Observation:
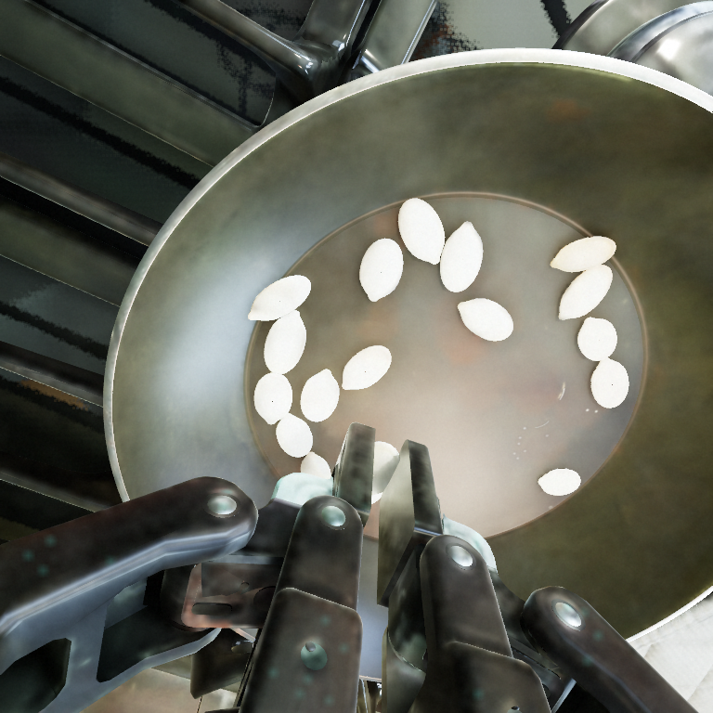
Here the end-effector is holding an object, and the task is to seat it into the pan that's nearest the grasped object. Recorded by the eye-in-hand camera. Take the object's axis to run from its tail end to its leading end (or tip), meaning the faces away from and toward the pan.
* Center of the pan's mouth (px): (469, 466)
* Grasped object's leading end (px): (375, 465)
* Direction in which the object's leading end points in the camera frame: [0.15, -0.55, 0.82]
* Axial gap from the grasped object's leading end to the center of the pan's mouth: 3 mm
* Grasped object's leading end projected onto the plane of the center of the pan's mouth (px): (375, 459)

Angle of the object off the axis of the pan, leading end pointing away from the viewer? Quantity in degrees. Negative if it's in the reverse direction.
-6

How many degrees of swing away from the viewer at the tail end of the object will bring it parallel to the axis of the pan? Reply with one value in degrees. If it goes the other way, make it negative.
-6

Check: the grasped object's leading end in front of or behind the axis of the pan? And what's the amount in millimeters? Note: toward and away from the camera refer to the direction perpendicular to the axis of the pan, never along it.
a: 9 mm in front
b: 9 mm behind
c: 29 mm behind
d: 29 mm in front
a

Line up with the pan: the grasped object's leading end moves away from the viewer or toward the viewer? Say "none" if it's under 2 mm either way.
Away

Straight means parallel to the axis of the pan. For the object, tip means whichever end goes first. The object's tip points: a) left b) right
b

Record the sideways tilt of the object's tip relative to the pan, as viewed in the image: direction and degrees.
Right, 11°
